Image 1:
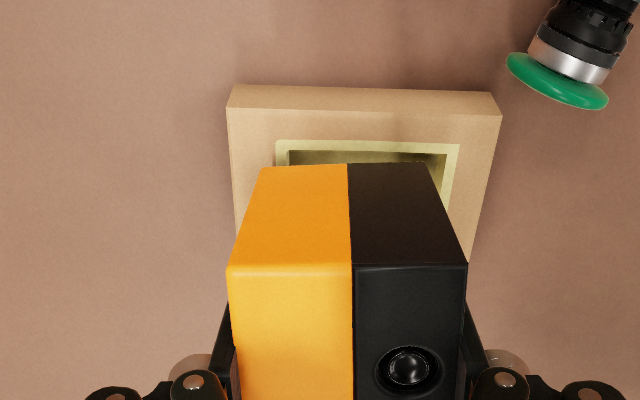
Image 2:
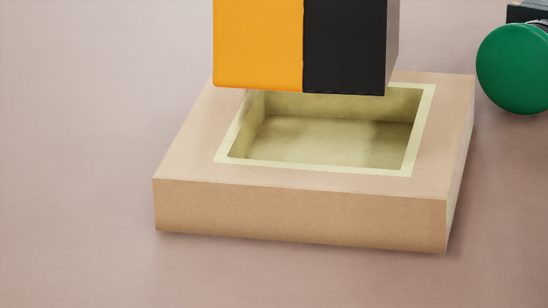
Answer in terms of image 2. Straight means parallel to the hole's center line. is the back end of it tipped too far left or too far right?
right

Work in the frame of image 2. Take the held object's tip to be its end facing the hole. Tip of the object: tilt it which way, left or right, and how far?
2° to the right

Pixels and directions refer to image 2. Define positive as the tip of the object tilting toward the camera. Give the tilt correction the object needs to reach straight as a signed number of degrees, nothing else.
-11

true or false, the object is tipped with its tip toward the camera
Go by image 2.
true

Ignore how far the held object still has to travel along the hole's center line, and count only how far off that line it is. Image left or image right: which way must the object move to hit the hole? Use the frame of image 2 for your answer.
Image right

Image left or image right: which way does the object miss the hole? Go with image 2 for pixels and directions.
Image left

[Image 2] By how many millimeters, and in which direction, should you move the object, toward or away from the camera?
4.9 mm toward the camera

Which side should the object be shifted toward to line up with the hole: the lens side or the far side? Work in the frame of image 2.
the lens side

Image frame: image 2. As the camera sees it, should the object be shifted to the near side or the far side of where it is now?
the near side
